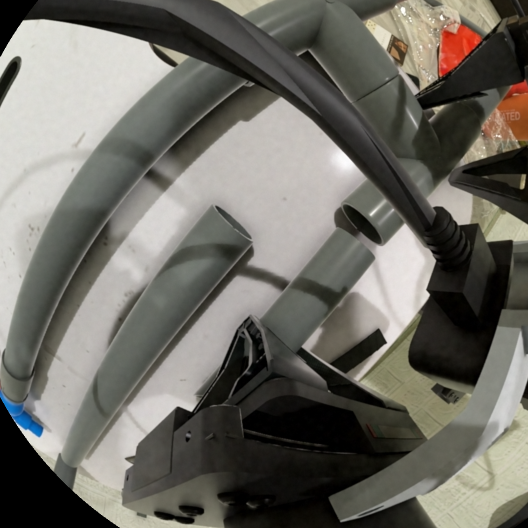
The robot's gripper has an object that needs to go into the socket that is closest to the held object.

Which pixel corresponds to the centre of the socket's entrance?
[362, 224]
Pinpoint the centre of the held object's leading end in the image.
[356, 243]
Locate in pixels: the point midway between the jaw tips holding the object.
[266, 334]
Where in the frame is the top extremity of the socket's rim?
[343, 205]
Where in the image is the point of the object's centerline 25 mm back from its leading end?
[325, 280]
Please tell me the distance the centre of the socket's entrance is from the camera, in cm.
13.0 cm
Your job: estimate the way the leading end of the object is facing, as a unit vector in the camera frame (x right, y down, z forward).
[0.64, -0.76, 0.10]
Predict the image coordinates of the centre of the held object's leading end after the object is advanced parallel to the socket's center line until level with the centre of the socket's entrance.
[368, 231]
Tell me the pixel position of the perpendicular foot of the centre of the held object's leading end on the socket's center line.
[349, 236]
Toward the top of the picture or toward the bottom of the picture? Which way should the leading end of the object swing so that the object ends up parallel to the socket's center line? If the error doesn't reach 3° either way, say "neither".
down
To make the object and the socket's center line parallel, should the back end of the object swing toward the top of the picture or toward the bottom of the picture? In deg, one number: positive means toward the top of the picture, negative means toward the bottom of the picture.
7
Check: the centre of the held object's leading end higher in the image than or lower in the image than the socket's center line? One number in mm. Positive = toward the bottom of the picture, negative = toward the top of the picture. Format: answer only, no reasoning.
4.9
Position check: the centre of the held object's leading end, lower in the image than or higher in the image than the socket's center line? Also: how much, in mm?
4.9 mm lower
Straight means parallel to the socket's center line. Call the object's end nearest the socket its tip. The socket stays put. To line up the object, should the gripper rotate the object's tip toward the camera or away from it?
Rotate the tip 2° away from the camera.
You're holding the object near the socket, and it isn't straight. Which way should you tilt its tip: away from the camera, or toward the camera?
away
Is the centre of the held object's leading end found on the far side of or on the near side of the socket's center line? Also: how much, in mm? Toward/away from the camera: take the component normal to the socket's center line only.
1.7 mm to the far side
